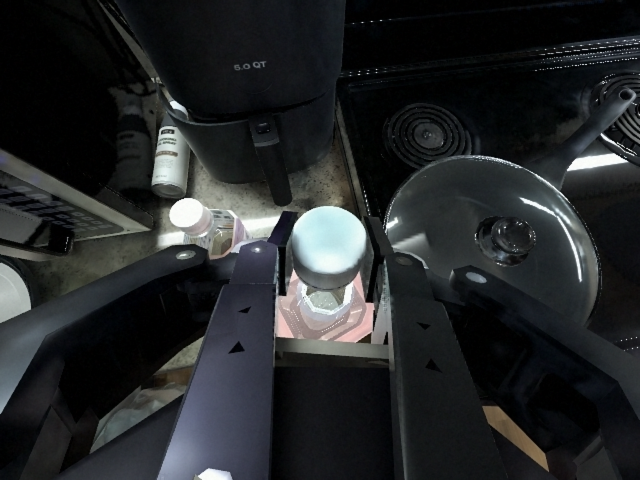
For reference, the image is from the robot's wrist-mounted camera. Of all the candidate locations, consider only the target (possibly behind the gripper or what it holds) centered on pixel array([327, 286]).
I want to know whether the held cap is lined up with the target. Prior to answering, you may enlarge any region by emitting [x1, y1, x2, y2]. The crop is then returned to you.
[260, 200, 420, 360]
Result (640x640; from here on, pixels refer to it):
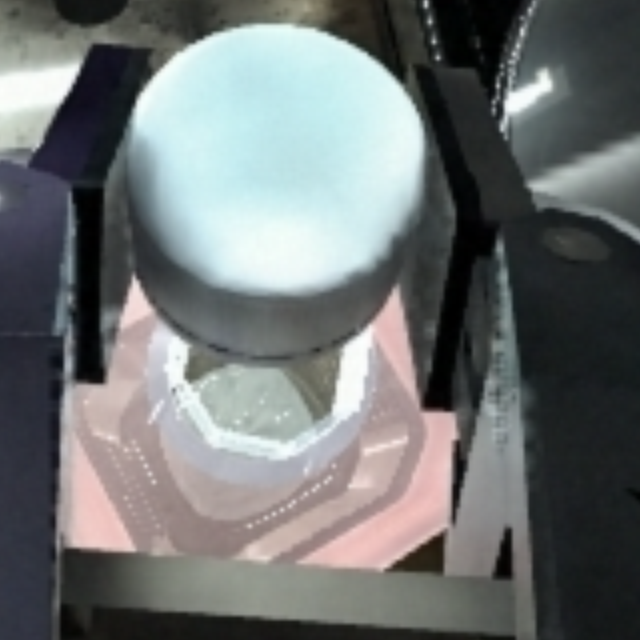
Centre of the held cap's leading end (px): (267, 237)
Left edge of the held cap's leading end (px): (131, 236)
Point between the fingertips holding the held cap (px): (276, 126)
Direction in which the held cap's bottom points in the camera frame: [-0.02, 0.42, 0.91]
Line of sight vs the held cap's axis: 21°
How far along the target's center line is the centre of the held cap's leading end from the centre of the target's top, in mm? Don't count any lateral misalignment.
Unclear when looking along the axis: roughly 1 to 15 mm. A look from the side would help.
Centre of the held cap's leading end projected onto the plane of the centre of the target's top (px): (263, 258)
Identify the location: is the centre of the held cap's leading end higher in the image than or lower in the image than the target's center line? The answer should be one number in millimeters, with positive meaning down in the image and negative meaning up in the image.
-11
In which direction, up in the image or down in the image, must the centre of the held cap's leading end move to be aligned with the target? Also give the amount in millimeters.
Down, 11 mm
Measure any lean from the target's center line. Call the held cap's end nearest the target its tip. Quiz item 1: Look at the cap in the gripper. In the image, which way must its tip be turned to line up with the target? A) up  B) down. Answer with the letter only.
A
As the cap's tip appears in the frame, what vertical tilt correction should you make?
Tip tilted up
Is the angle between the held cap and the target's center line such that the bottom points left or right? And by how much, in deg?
0°
